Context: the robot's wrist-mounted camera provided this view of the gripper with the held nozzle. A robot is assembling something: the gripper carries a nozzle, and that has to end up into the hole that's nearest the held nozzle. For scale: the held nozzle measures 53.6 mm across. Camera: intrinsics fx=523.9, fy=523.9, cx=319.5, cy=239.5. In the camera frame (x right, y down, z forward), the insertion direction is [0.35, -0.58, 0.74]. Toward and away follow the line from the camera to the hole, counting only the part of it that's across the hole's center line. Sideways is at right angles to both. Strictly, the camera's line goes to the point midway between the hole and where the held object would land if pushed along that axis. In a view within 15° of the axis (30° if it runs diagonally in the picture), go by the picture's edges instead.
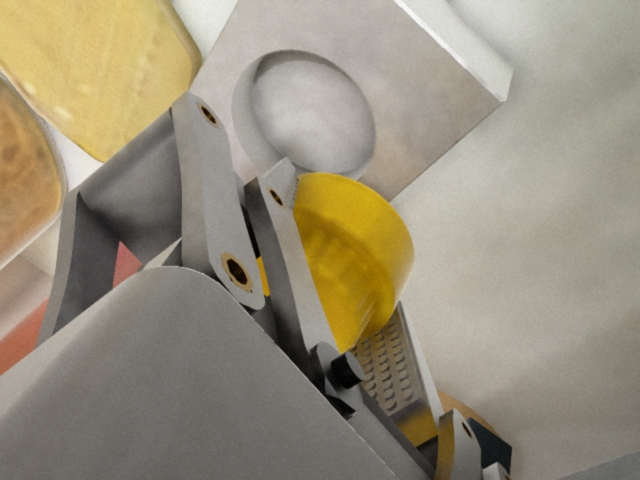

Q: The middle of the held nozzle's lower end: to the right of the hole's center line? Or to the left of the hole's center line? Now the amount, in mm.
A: right, 32.9 mm
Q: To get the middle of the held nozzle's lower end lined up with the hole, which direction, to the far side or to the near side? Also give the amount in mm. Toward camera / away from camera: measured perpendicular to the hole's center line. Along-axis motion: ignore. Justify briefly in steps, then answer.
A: Leading end at (338, 240), hole at (300, 128)
Gap along the axis ≈ 22.3 mm
Pushed straight in, it lands at (358, 205)
Its miss has a component of 29.1 px to the far side
Scale that way ≈ 2.28 px/mm
Offset = 29.1 / 2.28 = 12.8 mm
So: near side, 12.8 mm
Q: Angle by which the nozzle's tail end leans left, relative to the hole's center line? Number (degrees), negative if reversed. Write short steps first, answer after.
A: Leading end at (338, 240)
10 mm back along its center line: (326, 258)
If it were straight, that would be at (328, 258)
The difference has a component of 1.4 px left
At about 3.06 px/mm, that's 1.4 / 3.06 = 0.5 mm
Its tail end leans asin(0.5 / 10) = 3° that way, so its leading end points right
So: 3
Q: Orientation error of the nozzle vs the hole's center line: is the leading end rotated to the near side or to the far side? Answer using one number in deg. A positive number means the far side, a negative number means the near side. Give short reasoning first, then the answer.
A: Leading end at (338, 240)
10 mm back along its center line: (326, 258)
If it were straight, that would be at (328, 258)
The difference has a component of 1.8 px to the far side
At about 2.23 px/mm, that's 1.8 / 2.23 = 0.8 mm
Its tail end leans asin(0.8 / 10) = 5° that way, so its leading end points to the near side
So: -5
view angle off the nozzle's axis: 46°
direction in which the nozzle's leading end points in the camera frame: [0.43, -0.60, 0.68]
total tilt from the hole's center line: 5°
